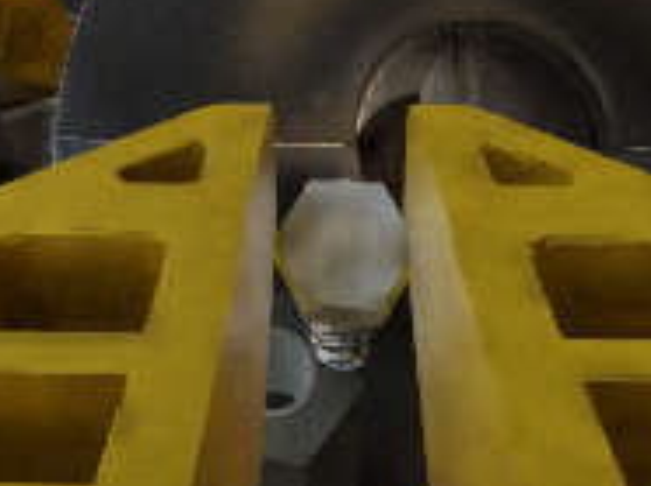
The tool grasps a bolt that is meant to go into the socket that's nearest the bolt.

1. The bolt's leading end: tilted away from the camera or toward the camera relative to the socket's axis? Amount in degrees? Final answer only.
Away, 5°

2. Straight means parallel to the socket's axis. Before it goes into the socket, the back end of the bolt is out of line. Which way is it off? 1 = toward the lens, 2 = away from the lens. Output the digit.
1

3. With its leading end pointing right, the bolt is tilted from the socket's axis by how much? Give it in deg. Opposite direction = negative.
1

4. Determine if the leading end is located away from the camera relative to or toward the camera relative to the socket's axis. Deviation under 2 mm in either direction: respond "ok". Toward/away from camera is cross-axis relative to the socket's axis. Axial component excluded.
Away

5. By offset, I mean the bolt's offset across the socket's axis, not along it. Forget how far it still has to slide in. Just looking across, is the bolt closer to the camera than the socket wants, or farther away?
farther away

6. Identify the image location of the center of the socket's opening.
(272, 370)

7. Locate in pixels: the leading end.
(342, 337)

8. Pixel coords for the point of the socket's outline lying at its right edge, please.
(309, 371)

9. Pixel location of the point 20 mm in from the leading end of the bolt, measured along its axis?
(344, 259)

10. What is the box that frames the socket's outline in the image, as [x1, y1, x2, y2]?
[235, 332, 309, 410]

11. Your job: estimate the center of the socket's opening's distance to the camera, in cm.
12.4 cm

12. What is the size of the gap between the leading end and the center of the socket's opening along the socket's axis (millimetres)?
1.2 mm

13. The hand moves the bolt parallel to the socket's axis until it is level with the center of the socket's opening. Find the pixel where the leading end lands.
(342, 342)
